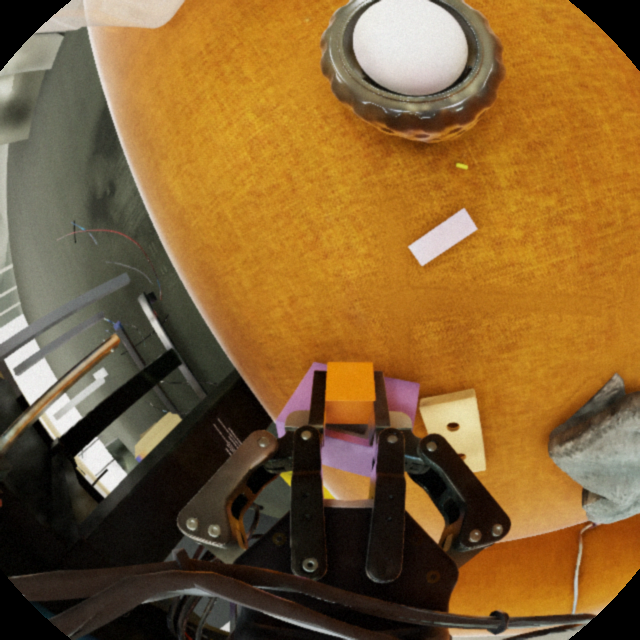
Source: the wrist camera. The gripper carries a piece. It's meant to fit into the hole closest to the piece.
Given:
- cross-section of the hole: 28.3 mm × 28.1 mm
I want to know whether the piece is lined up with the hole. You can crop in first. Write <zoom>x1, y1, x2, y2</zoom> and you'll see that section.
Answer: <zoom>300, 340, 400, 440</zoom>
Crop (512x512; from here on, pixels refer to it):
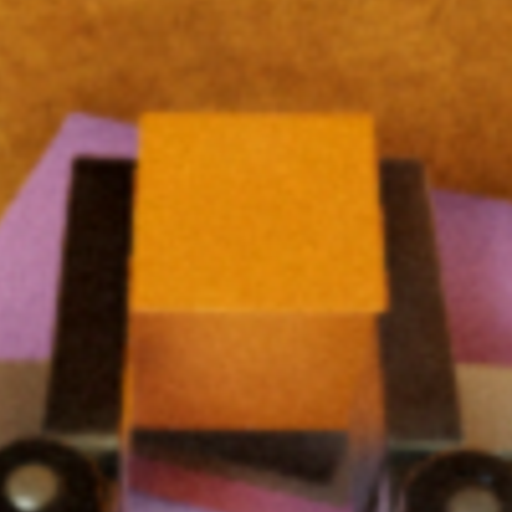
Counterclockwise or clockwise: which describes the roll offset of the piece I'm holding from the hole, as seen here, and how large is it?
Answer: Counterclockwise, 17°.
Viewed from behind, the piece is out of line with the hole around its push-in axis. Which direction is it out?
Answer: Counterclockwise
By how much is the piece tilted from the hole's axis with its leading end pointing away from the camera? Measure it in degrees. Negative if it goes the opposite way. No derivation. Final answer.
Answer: 12
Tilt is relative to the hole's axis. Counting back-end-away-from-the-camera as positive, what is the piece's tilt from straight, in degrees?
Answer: -12 degrees
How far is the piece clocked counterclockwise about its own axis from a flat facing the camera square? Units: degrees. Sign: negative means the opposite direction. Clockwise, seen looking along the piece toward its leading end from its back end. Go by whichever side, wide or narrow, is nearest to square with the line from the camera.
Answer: 4
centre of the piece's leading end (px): (248, 334)
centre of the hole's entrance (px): (245, 368)
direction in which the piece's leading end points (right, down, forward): [0.04, 0.75, 0.66]
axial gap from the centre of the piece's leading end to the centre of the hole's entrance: 5.4 mm
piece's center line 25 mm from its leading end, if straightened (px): (258, 172)
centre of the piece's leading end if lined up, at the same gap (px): (247, 337)
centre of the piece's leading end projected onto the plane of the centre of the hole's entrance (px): (246, 365)
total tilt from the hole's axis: 12 degrees
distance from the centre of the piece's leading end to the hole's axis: 0.4 mm
